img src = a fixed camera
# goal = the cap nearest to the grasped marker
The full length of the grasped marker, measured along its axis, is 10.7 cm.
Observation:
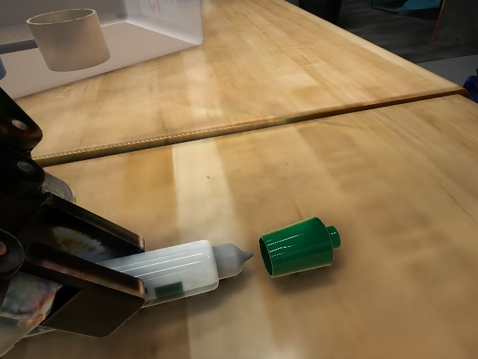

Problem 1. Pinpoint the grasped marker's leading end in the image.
[253, 254]
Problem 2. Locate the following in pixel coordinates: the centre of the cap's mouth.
[265, 256]
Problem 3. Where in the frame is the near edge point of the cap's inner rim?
[269, 255]
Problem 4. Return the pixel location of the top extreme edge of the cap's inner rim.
[260, 237]
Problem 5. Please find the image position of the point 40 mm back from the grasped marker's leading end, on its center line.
[141, 279]
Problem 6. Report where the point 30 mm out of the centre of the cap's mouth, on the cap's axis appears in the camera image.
[182, 280]
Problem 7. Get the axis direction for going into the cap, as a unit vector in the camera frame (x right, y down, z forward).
[0.96, -0.23, 0.17]
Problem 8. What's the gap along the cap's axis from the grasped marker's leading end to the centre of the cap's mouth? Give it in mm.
3.3 mm
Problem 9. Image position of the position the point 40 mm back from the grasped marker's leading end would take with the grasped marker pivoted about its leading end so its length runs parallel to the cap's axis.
[143, 285]
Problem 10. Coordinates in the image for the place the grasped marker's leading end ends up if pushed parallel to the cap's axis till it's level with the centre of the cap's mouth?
[261, 251]
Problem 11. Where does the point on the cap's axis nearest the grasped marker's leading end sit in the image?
[256, 259]
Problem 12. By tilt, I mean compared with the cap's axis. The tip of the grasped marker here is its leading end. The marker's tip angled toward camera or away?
away
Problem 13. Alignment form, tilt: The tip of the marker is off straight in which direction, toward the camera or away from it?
The tip is off straight by 4° away from the camera.
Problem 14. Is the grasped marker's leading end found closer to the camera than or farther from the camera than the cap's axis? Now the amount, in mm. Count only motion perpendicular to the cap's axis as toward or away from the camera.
farther, 4.4 mm
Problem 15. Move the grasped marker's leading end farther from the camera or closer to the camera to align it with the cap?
closer
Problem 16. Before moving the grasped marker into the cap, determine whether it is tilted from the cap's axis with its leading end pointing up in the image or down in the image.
down
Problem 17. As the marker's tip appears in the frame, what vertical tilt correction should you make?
Tip tilted up
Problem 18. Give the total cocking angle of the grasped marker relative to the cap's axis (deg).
5 degrees
